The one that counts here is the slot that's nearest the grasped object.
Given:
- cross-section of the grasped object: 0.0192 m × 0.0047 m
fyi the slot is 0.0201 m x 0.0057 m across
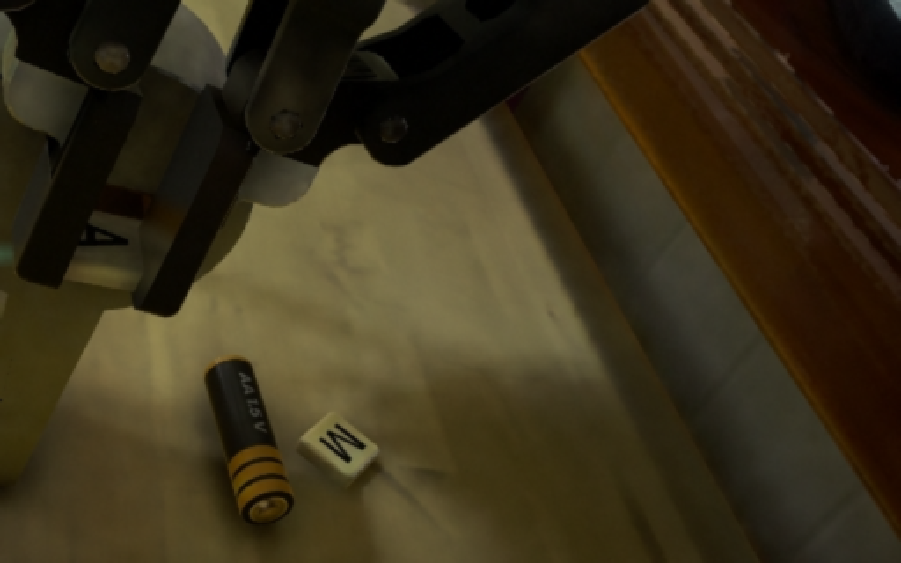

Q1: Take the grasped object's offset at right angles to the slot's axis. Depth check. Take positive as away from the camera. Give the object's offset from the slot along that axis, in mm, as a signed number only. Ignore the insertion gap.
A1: +3.0
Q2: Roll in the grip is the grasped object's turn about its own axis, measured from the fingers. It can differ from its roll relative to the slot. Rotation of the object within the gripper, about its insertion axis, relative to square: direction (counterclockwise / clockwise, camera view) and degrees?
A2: counterclockwise, 6°
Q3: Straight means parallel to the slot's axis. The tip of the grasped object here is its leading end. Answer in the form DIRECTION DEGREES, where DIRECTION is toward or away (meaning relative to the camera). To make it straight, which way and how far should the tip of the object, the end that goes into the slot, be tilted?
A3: toward 6
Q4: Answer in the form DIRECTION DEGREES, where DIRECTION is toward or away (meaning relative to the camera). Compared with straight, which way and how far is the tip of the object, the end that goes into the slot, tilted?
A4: away 6
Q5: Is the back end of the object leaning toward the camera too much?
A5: Yes
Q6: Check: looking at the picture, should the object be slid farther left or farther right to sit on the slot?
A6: Farther right
